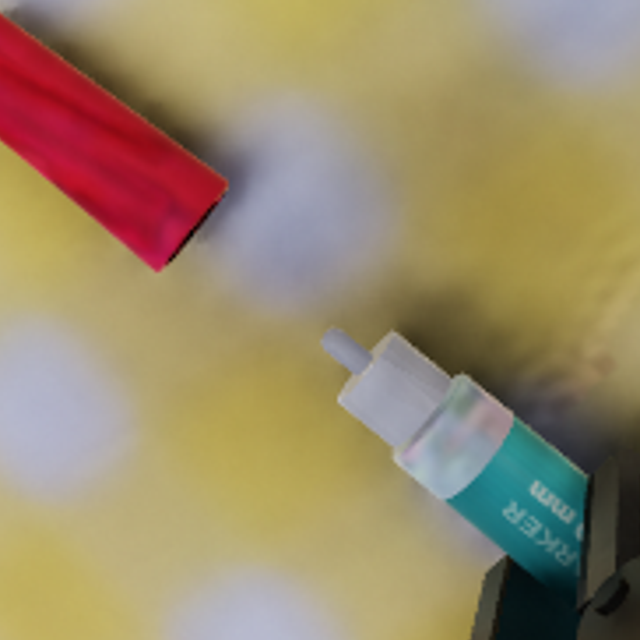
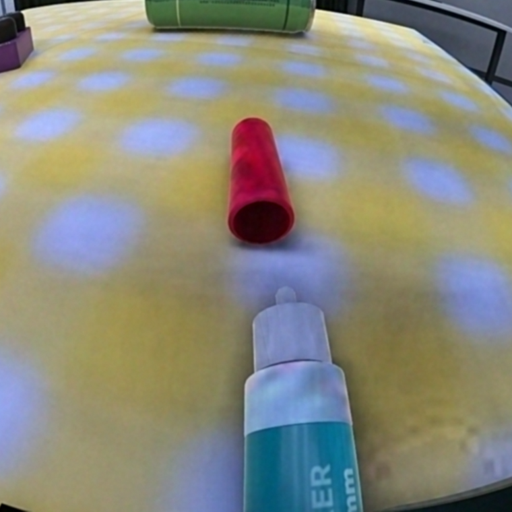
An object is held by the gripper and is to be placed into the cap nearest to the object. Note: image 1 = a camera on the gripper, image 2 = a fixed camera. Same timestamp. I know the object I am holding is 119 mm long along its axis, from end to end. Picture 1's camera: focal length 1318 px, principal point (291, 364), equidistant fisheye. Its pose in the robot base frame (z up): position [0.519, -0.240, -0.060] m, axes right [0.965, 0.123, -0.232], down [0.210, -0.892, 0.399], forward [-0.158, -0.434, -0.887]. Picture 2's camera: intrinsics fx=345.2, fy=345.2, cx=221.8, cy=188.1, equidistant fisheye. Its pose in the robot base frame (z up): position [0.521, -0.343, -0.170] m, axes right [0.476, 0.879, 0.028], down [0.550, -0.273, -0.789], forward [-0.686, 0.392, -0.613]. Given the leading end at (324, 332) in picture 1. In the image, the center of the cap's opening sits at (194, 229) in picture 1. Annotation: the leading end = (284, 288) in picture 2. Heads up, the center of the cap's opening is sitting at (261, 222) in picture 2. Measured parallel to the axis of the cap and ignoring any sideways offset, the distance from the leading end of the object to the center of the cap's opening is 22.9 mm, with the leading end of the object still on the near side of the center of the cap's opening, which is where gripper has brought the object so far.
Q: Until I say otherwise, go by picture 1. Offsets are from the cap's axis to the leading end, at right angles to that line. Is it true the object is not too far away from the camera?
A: Yes

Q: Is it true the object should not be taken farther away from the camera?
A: No
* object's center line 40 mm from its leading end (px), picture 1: (544, 511)
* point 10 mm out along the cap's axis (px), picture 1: (250, 273)
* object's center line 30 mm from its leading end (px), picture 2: (300, 451)
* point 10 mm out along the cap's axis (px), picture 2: (264, 253)
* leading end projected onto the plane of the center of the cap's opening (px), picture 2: (273, 207)
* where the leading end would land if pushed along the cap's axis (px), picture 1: (192, 228)

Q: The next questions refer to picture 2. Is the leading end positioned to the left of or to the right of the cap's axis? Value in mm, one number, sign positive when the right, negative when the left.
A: 3.2

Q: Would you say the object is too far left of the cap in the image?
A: No
